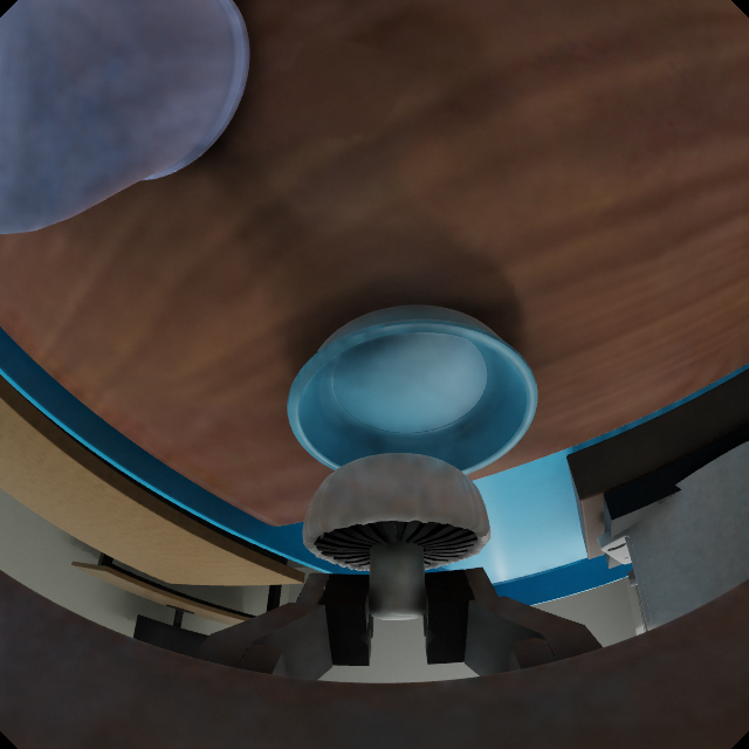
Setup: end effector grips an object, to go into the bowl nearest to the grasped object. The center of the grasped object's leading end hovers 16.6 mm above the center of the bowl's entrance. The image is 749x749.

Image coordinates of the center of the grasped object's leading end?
(395, 484)

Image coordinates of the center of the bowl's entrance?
(414, 426)

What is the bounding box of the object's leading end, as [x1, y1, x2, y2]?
[329, 448, 462, 510]

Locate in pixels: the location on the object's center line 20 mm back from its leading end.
(396, 555)

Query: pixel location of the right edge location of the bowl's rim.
(525, 418)

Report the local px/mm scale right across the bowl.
3.5

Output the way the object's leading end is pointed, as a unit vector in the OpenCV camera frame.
[0.01, -0.70, 0.71]

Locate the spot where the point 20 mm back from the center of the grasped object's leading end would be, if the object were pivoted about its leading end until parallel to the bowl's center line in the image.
(396, 555)

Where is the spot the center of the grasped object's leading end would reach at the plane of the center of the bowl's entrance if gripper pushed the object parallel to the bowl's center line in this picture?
(394, 435)

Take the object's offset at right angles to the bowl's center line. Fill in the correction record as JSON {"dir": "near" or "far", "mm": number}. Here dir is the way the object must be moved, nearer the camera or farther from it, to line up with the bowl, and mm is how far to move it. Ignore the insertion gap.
{"dir": "near", "mm": 4}

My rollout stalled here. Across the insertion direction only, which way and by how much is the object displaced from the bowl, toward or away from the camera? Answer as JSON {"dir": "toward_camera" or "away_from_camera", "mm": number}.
{"dir": "away_from_camera", "mm": 4}

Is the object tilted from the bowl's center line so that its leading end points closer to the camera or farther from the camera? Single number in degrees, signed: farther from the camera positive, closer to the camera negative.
-0.3

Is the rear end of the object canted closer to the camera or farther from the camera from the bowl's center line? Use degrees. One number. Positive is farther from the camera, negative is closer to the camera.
0.3

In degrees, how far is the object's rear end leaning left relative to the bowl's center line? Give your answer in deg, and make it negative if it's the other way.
0.0

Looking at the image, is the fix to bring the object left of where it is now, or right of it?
The fix is to bring it right.
